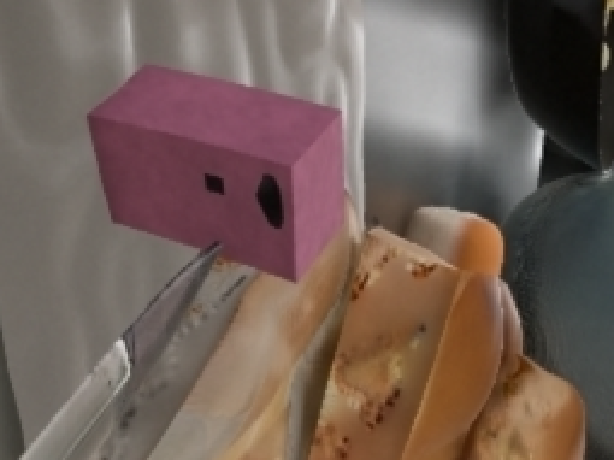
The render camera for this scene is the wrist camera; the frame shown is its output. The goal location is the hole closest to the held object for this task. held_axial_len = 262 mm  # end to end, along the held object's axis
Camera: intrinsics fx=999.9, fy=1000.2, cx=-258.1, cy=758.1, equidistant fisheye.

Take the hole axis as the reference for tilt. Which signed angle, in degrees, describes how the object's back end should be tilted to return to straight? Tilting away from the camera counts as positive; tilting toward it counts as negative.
+15°

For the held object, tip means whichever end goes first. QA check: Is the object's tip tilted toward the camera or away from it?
The tip is tilted 15° away from the camera.

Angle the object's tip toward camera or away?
toward

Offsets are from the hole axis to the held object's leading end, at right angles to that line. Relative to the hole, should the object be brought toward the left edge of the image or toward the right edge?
It should be brought toward the right edge.

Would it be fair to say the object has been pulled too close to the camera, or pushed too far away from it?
pushed

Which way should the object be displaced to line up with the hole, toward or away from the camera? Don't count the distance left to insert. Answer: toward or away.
toward
